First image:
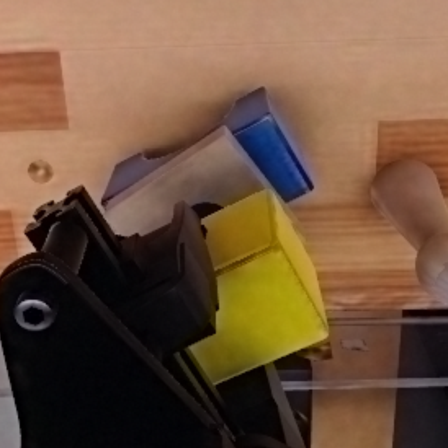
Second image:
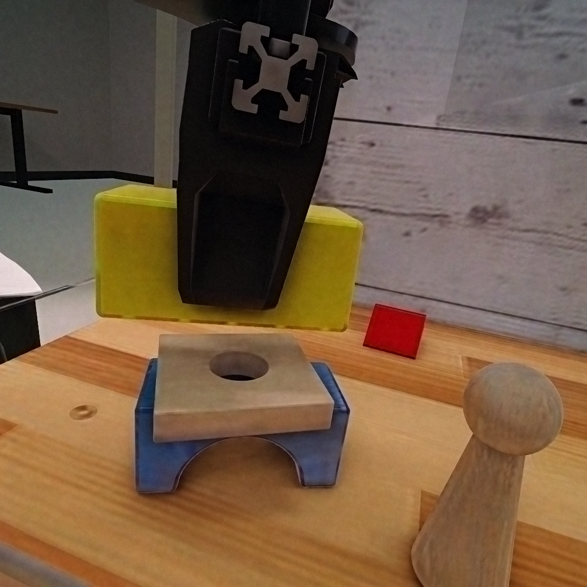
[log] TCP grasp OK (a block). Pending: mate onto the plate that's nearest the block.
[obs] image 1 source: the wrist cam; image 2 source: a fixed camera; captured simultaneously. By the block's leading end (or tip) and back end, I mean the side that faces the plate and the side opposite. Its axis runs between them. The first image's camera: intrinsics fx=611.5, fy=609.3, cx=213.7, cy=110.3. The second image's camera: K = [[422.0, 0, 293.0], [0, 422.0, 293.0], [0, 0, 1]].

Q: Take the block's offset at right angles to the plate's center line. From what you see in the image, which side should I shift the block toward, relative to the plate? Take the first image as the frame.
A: The right

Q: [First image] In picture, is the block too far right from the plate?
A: No

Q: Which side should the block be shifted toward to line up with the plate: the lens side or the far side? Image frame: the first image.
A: the lens side

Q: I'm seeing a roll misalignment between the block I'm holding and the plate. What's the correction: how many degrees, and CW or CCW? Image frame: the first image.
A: 8° CCW

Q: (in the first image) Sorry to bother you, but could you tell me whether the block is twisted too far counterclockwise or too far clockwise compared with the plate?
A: Clockwise

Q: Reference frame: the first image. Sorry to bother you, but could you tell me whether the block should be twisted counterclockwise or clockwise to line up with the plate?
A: Counterclockwise
